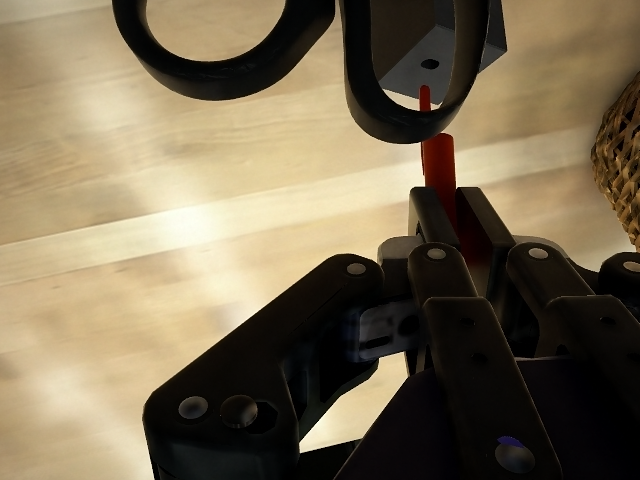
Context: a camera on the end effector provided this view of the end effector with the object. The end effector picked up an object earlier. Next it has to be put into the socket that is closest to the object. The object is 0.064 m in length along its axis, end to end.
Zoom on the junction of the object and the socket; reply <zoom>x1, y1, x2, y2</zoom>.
<zoom>360, 40, 490, 170</zoom>
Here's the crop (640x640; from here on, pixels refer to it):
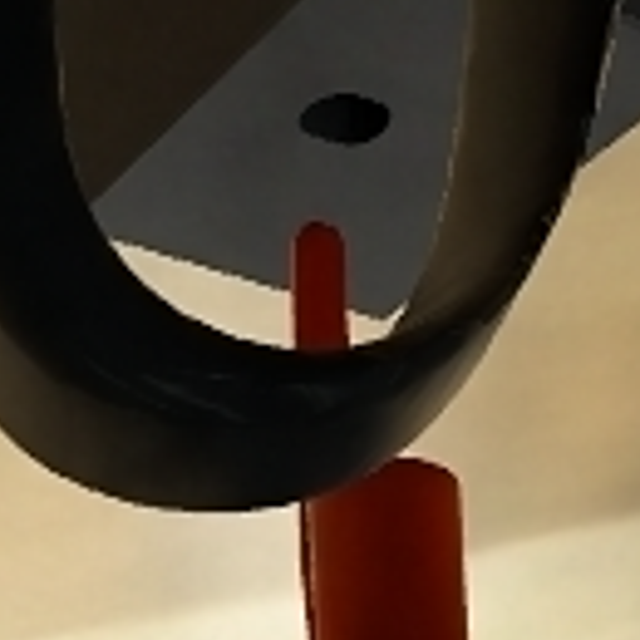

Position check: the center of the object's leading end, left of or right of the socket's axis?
left

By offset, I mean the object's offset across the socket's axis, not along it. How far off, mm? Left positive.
2.4 mm

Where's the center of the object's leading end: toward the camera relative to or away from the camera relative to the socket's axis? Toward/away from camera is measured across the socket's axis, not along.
away

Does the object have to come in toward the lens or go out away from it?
in

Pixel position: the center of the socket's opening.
(346, 119)

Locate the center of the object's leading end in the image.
(317, 228)

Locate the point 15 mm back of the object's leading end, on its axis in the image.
(327, 422)

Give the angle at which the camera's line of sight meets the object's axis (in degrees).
55.9

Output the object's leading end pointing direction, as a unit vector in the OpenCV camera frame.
[0.02, -0.95, 0.33]

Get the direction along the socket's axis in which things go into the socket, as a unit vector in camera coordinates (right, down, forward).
[0.00, -0.95, 0.31]

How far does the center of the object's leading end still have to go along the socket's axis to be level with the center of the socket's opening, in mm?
6.3 mm

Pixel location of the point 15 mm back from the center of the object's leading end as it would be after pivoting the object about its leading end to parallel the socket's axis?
(331, 423)

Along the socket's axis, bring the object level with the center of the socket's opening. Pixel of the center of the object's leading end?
(312, 148)
